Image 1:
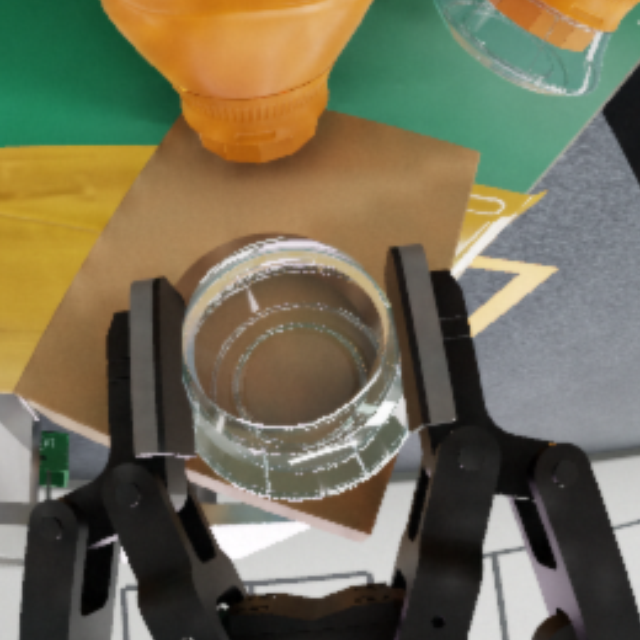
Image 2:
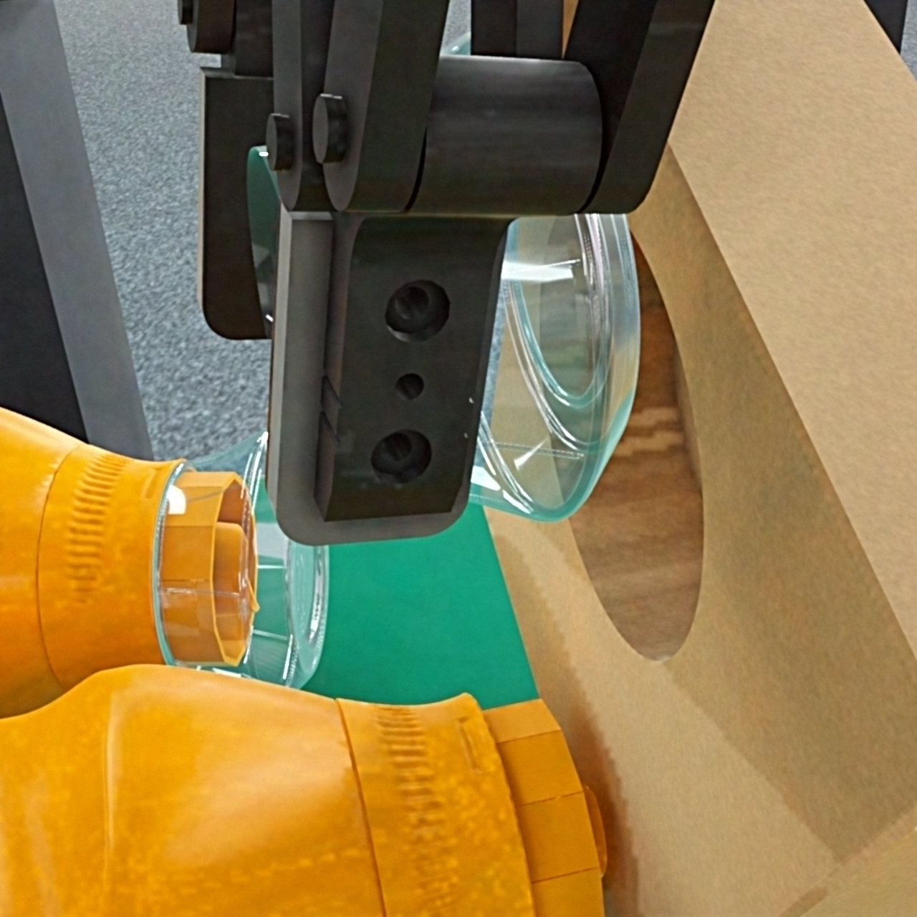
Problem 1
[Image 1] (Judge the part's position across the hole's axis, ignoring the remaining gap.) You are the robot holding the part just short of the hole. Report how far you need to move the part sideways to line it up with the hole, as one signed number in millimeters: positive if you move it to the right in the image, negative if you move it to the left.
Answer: -6.3 mm

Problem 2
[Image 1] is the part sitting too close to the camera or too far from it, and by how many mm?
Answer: too close to the camera, 21.2 mm

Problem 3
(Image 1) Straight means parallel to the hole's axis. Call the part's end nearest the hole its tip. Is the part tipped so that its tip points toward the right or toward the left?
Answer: Its tip points toward the right.

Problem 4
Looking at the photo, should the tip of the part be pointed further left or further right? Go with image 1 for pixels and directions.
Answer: It should be pointed further left.

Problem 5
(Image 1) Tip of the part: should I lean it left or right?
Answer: Left.
